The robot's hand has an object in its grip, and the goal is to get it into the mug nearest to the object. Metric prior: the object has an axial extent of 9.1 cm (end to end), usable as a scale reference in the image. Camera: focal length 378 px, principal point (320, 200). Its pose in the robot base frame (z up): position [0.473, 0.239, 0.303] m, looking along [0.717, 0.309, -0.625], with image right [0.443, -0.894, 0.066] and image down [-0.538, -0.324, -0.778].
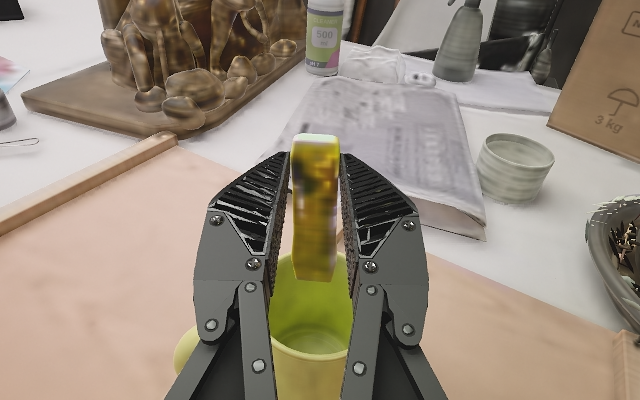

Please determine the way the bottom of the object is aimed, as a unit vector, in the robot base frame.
[-0.04, -0.08, -1.00]
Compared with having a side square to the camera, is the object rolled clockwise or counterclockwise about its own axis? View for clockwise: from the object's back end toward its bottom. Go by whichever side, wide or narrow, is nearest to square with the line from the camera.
Clockwise
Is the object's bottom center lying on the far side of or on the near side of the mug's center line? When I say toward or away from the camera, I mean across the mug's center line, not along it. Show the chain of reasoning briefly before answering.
Bottom at (314, 277), mug at (317, 295)
Gap along the axis ≈ 2.4 mm
Pushed straight in, it lands at (313, 279)
Its miss has a component of 15.3 px to the far side
Scale that way ≈ 1.35 px/mm
Offset = 15.3 / 1.35 = 11.3 mm
=> Far side
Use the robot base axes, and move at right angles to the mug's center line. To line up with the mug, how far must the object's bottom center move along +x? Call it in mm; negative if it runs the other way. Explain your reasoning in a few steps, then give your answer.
Move right ≈ 3.3 mm, along [0.38, -0.92, 0.00]
Move to the far side ≈ -11.4 mm, along [0.92, 0.38, 0.00]
x: 3.3 × 0.38 + -11.4 × 0.92 = -9.2 mm
=> -9.2
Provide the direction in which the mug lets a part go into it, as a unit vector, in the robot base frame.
[0.00, 0.00, -1.00]
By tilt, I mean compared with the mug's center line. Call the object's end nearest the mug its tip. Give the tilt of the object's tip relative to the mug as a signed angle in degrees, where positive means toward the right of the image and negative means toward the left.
+3°
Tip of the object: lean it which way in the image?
Left
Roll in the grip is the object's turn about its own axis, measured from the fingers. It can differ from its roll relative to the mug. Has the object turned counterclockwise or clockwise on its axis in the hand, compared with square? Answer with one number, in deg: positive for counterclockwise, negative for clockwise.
-6
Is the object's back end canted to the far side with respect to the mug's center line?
Yes
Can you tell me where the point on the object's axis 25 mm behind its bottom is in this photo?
(314, 246)
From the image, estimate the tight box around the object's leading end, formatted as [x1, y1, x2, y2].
[294, 270, 332, 284]
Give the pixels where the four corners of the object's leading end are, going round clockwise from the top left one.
(297, 270), (332, 273), (331, 284), (294, 281)
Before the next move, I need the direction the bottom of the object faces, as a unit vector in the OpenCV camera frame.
[-0.01, 0.82, 0.57]
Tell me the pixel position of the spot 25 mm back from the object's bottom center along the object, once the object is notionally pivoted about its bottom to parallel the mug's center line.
(316, 248)
